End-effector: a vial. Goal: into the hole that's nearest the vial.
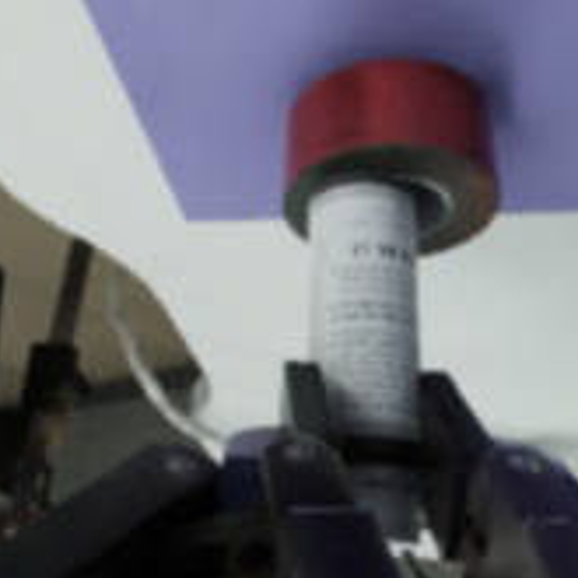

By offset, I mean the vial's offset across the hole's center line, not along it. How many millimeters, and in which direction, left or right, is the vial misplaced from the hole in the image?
7 mm, left
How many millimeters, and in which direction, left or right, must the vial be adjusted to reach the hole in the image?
7 mm, right
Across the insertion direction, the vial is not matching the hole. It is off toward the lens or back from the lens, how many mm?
Toward the lens, 10 mm.
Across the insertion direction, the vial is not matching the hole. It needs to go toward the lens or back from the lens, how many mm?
Back from the lens, 10 mm.
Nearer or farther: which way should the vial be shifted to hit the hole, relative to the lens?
Farther
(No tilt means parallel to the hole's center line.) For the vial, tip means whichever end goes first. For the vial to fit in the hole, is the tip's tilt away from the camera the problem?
No
